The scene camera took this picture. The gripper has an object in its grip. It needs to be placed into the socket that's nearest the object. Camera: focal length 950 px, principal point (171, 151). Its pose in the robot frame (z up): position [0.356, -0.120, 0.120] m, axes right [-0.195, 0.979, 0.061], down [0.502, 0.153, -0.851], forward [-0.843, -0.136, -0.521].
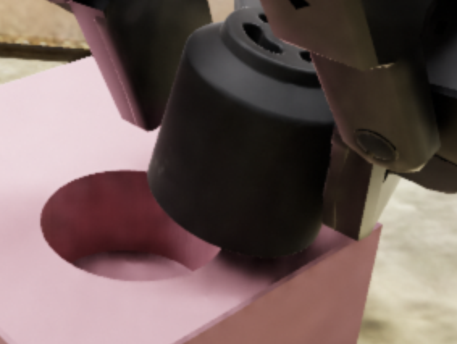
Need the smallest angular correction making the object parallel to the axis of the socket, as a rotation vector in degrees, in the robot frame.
[11, 1, 0]
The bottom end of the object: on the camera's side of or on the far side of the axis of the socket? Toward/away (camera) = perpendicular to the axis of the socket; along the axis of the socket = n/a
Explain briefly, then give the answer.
Leading end at (233, 196), socket at (134, 220)
Gap along the axis ≈ 4.7 mm
Pushed straight in, it lands at (231, 219)
Its miss has a component of 9.6 px away from the camera
Scale that way ≈ 3.37 px/mm
Offset = 9.6 / 3.37 = 2.8 mm
Answer: far side
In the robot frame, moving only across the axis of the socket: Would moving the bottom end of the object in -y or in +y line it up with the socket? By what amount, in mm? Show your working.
Move right ≈ -16.7 mm, along [-0.14, 0.99, 0.00]
Move away from the camera ≈ -2.8 mm, along [-0.99, -0.14, 0.00]
y: -16.7 × 0.99 + -2.8 × -0.14 = -16.1 mm
Answer: -y, 16.1 mm
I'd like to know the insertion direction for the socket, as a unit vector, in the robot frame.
[0.00, 0.00, -1.00]
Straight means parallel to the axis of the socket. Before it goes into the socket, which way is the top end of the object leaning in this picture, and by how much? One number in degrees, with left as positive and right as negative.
-11°
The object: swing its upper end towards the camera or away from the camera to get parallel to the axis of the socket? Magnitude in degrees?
away, 1°
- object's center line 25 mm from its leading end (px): (279, 71)
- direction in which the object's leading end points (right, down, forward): [-0.25, 0.81, 0.53]
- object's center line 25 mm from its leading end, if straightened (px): (249, 65)
